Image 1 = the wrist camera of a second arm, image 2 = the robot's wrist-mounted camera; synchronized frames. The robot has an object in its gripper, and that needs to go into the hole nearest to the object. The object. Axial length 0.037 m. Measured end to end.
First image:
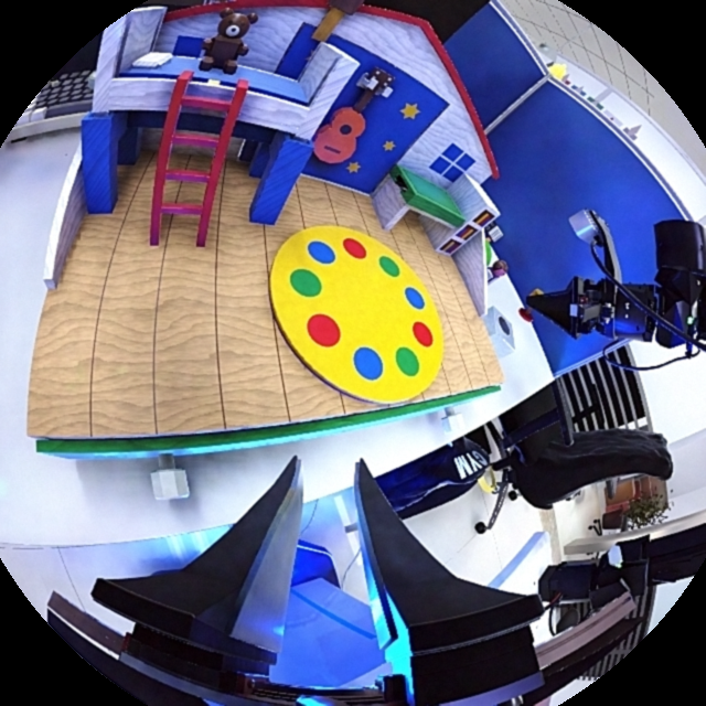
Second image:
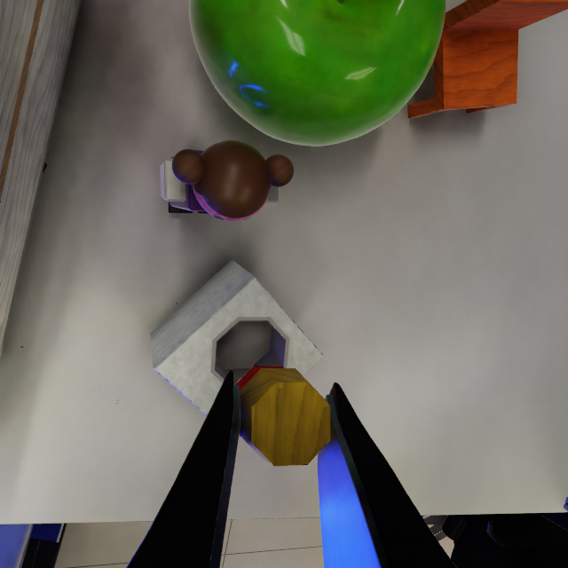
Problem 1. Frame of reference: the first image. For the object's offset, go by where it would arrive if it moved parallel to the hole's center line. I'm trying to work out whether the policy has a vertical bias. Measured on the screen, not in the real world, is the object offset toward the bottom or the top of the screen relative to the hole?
Bottom
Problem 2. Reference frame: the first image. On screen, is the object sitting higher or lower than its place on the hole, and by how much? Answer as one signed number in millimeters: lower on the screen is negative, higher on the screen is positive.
-1.9 mm
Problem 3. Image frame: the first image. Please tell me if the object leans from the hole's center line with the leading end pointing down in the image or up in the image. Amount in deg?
down, 19 degrees
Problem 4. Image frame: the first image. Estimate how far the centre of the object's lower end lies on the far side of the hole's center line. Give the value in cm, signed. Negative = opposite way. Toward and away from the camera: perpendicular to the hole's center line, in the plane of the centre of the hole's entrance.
-0.36
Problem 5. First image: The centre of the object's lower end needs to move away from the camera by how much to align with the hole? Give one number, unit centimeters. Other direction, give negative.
0.36
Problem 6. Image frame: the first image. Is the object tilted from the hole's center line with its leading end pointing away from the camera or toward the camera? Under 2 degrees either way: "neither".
away
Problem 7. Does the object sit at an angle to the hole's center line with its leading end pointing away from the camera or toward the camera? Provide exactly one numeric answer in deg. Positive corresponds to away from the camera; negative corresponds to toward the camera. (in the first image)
8
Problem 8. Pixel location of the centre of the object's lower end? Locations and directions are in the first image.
[524, 315]
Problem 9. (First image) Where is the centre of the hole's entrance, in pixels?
[504, 325]
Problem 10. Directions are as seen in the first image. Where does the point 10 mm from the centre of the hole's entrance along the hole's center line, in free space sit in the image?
[510, 322]
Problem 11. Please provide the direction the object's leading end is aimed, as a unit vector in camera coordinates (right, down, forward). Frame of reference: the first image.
[-0.25, 0.63, 0.74]
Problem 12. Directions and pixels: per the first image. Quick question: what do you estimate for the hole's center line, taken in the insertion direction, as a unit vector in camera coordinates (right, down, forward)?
[-0.51, 0.39, 0.76]
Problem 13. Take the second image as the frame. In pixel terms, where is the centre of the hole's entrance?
[251, 354]
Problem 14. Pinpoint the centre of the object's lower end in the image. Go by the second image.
[266, 400]
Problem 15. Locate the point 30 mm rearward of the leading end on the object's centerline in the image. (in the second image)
[285, 417]
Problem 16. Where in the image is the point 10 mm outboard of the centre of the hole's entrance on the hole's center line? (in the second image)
[257, 364]
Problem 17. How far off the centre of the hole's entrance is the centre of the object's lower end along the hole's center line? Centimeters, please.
3.33 cm
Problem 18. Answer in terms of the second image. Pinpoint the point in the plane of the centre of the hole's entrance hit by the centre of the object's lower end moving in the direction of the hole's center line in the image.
[241, 360]
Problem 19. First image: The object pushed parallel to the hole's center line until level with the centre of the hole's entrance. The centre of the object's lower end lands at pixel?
[504, 327]
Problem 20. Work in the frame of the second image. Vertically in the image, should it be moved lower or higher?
Higher
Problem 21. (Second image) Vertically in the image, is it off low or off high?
Low
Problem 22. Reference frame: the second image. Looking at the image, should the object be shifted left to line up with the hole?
No
